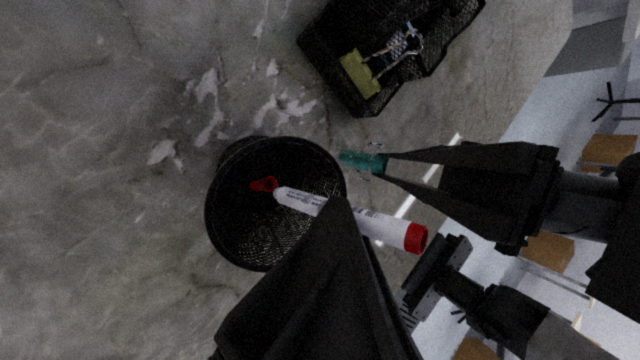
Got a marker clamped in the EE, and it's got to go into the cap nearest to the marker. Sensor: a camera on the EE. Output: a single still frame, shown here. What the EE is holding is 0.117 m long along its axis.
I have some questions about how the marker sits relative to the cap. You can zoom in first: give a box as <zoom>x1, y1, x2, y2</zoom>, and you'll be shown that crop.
<zoom>220, 140, 320, 240</zoom>
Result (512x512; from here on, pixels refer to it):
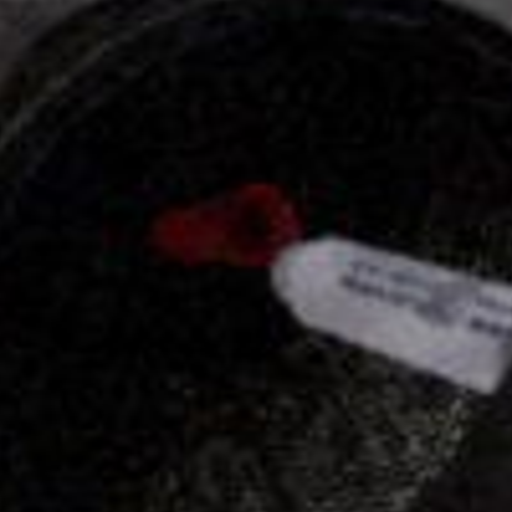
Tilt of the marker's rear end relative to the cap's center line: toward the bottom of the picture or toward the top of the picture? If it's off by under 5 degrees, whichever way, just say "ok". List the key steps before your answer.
Leading end at [269, 264]
50 mm back along its center line: [484, 334]
If it were straight, that would be at [475, 246]
The difference has a component of 89.6 px toward the bottom of the picture
At about 7.72 px/mm, that's 89.6 / 7.72 = 11.6 mm
Its rear end leans asin(11.6 / 50) = 13° that way, so its leading end points toward the top of the picture
Final answer: down
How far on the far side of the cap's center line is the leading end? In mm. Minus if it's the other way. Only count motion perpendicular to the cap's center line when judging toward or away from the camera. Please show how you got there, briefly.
Leading end at [269, 264], cap at [261, 223]
Gap along the axis ≈ 10.5 mm
Pushed straight in, it lands at [237, 266]
Its miss has a component of 28.7 px nearer to the camera
Scale that way ≈ 5.15 px/mm
Offset = 28.7 / 5.15 = 5.6 mm
Final answer: -5.6
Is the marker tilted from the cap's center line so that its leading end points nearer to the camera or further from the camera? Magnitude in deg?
nearer, 1 degree
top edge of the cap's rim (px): [257, 187]
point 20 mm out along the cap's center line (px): [326, 214]
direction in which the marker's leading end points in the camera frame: [-0.73, -0.14, 0.67]
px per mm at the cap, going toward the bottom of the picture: 5.7
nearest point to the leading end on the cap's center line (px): [293, 219]
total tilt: 13 degrees
